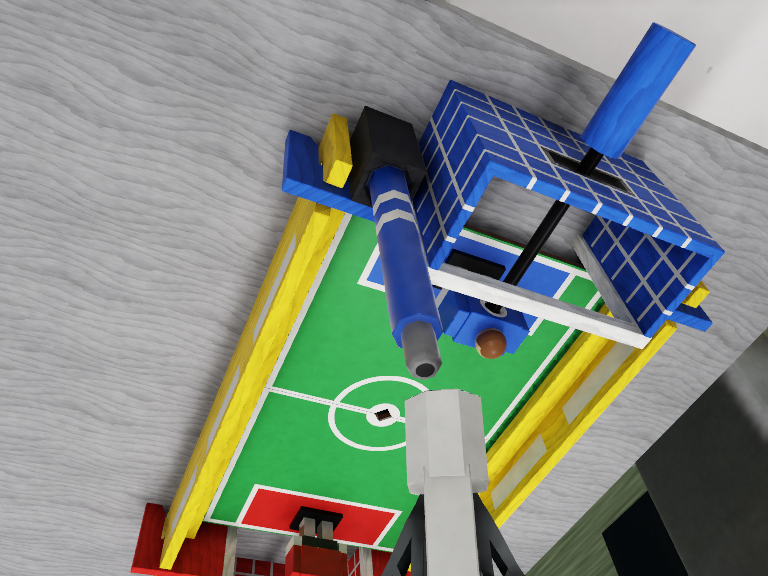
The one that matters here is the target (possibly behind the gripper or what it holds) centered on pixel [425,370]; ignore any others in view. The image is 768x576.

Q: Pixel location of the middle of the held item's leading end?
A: (442, 403)

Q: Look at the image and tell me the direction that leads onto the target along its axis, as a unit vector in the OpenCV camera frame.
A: [-0.09, -0.60, 0.79]

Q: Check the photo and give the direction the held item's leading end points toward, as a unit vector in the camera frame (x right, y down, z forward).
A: [-0.01, -0.85, 0.52]

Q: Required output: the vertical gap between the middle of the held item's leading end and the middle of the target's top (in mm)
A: 12.3 mm

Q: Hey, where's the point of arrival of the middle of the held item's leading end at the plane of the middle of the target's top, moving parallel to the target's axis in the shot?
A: (434, 363)

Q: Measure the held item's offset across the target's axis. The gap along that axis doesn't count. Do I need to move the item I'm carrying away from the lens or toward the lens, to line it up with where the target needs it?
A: I need to move it away from the lens.

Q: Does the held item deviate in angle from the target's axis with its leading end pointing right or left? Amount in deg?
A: Right, 8 degrees

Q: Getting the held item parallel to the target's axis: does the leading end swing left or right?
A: Left

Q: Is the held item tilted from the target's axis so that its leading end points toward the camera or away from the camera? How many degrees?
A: Toward, 20 degrees

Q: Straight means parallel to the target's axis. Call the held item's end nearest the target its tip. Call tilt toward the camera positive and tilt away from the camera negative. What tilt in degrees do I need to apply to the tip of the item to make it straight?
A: -20°
